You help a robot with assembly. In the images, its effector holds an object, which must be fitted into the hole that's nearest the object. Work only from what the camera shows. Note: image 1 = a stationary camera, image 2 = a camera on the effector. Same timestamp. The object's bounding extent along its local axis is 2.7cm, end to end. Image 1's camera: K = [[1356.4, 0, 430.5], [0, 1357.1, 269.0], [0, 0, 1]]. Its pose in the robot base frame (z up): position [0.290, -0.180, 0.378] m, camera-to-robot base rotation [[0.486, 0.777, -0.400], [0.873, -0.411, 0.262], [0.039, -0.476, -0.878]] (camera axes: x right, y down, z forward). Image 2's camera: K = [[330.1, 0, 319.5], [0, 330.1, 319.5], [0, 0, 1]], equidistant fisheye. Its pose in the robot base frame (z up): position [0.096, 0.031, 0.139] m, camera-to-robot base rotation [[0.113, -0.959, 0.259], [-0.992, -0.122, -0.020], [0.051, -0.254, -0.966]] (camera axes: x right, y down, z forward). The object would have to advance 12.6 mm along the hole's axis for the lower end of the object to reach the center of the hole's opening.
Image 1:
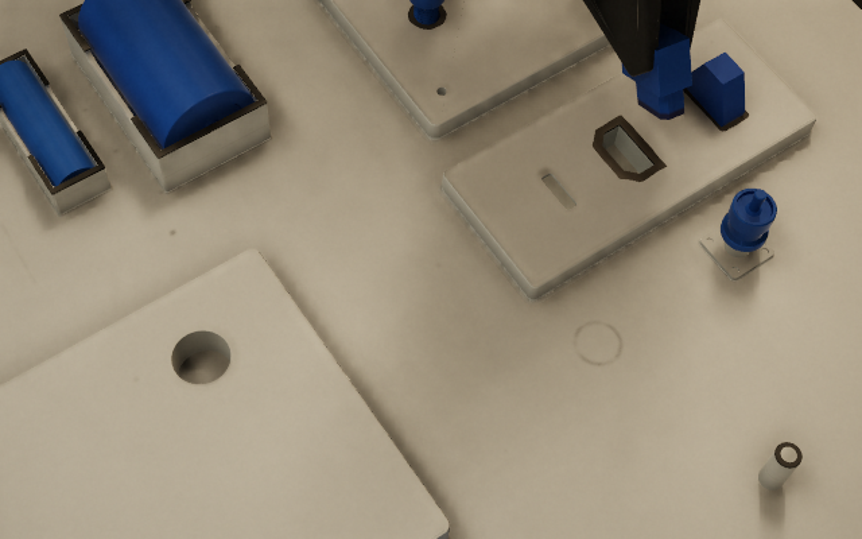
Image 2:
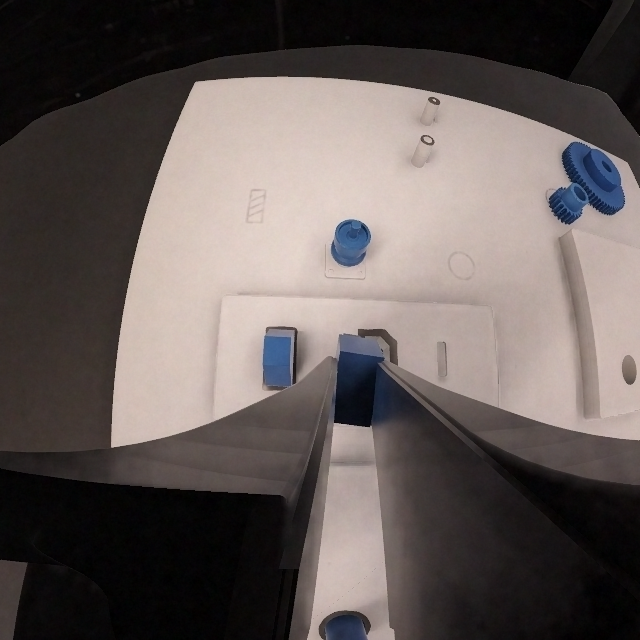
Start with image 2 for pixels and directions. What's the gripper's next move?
Tilt the object's back end 5° to the right and 28° toward the top of the picture, pivoting on its leading end. Move the object 12.4 mm to the right and 1.3 mm toward the top of the picture. Then push it straight in.
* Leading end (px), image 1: [659, 107]
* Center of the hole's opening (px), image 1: [625, 151]
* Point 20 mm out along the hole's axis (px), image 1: [636, 115]
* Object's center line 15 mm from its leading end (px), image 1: [656, 65]
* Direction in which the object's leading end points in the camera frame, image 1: [0.17, 0.80, 0.58]
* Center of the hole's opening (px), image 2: [377, 359]
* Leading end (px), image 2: [350, 358]
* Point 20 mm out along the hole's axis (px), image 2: [391, 350]
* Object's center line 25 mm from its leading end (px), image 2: [355, 388]
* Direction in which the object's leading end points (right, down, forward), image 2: [0.04, -0.22, 0.97]
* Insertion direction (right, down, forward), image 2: [-0.05, 0.25, 0.97]
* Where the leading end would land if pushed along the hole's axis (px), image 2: [346, 362]
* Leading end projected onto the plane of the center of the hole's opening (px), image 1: [652, 130]

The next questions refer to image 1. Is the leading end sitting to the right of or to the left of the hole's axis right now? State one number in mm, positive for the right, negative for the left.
+6.2

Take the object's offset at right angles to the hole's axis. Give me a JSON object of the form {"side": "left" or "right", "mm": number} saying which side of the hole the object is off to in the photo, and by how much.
{"side": "right", "mm": 6.2}

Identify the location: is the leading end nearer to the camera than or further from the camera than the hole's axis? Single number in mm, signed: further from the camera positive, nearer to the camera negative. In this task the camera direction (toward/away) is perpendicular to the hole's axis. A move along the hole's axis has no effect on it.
+10.8
